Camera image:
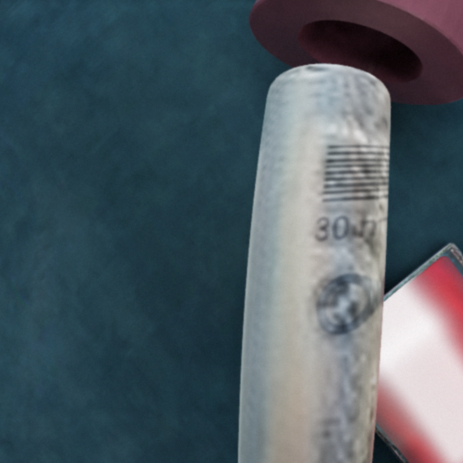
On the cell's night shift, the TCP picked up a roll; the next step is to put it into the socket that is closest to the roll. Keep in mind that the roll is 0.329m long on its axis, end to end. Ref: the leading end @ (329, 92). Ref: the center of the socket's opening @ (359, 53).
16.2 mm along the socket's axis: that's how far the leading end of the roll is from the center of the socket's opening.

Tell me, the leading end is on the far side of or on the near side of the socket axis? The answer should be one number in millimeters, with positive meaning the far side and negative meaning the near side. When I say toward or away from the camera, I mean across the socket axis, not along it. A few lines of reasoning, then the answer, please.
Leading end at (329, 92), socket at (359, 53)
Gap along the axis ≈ 16.2 mm
Pushed straight in, it lands at (347, 51)
Its miss has a component of 1.6 px to the far side
Scale that way ≈ 1.37 px/mm
Offset = 1.6 / 1.37 = 1.2 mm
Final answer: 1.2
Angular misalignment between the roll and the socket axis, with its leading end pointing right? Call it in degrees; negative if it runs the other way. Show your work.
Leading end at (329, 92)
50 mm back along its center line: (317, 240)
If it were straight, that would be at (274, 238)
The difference has a component of 40.7 px right
At about 3.55 px/mm, that's 40.7 / 3.55 = 11.5 mm
Its back end leans asin(11.5 / 50) = 13° that way, so its leading end points left
Final answer: -13
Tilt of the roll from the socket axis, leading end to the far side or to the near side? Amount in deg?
Far side, 12°
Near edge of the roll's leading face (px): (338, 61)
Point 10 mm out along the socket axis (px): (349, 78)
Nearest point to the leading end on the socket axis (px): (342, 94)
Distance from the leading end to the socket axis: 4.0 mm
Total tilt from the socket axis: 18°
